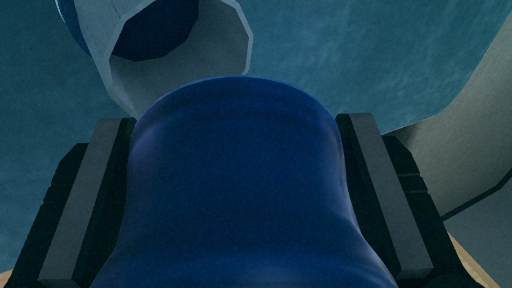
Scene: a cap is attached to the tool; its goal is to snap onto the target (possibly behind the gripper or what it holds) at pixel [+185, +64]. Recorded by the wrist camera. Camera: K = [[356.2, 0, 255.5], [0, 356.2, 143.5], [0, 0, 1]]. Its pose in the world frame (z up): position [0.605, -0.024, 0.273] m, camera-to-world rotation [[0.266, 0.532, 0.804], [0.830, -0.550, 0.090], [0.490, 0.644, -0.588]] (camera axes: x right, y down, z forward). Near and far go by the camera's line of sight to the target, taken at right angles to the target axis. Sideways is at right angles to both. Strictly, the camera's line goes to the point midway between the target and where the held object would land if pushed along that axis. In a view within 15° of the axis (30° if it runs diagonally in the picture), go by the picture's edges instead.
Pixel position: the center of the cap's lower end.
(237, 158)
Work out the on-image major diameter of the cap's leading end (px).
210
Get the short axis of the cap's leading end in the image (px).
138
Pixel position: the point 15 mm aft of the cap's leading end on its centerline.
(239, 215)
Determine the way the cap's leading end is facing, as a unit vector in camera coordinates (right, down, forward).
[-0.06, -0.74, 0.67]
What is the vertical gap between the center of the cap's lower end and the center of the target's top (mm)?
28.9
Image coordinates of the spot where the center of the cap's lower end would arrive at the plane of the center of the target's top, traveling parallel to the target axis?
(189, 88)
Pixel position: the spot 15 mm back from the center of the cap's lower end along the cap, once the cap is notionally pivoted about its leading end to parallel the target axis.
(271, 207)
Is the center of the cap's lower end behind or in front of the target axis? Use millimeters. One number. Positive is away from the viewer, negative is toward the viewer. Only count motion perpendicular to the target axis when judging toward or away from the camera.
7.4
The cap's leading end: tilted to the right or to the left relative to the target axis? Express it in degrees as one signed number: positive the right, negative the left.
24
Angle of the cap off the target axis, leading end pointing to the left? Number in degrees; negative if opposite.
-24
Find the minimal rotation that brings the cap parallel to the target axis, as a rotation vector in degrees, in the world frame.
[-24, 8, 0]
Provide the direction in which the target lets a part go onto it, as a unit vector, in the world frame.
[0.00, 0.00, -1.00]
